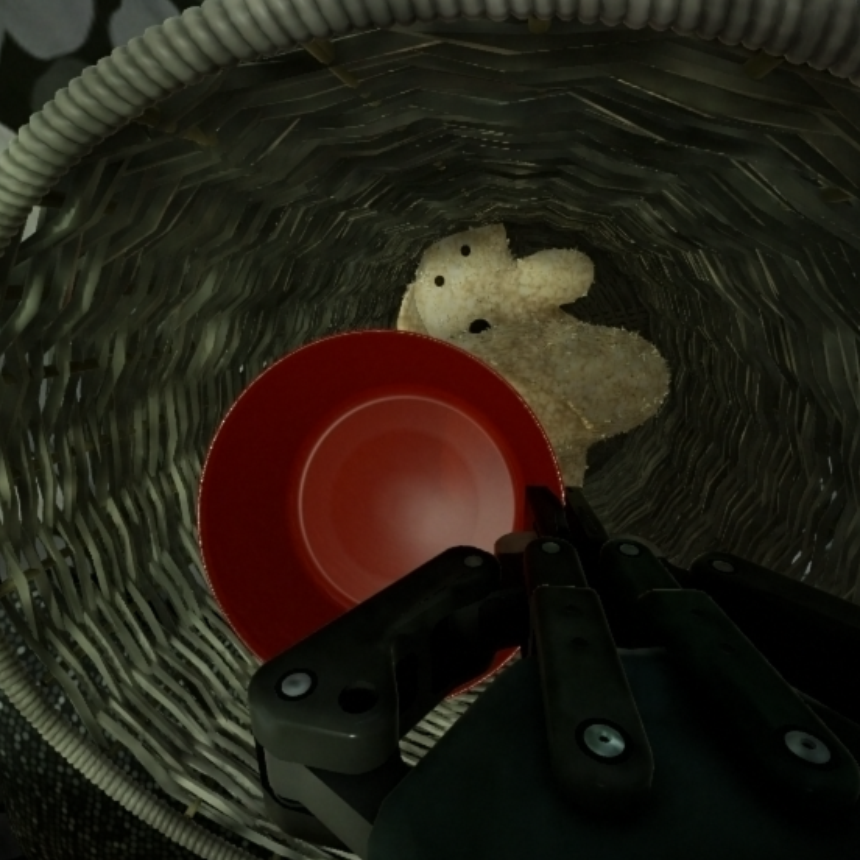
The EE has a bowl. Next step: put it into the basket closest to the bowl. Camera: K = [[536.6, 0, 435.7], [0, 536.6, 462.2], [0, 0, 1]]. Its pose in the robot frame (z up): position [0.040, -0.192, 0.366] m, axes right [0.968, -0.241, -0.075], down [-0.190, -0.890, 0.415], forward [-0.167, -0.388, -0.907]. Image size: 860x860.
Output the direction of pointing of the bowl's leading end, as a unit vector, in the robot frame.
[-0.01, -0.41, -0.91]
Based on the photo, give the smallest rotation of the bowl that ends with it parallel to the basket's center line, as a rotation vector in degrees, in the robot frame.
[24, -1, 0]
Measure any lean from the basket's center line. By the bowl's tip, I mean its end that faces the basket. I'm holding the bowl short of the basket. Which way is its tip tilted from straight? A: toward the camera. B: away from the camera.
B
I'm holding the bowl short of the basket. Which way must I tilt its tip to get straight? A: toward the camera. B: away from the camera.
A
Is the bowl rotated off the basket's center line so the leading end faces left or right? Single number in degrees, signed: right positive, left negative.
7
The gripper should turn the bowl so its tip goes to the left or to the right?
So the tip goes to the left.
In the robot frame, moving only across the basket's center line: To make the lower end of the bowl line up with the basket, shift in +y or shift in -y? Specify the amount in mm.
-y, 7.2 mm
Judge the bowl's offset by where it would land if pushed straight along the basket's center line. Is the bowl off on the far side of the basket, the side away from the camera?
Yes
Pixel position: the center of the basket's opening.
[492, 482]
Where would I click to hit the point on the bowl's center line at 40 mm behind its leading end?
[377, 517]
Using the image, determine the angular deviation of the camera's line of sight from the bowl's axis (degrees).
13°
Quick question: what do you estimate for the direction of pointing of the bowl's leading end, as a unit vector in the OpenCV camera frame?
[0.16, -0.01, 0.99]
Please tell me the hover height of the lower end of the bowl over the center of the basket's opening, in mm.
21.1 mm
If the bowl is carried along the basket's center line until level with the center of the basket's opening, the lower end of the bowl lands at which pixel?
[410, 482]
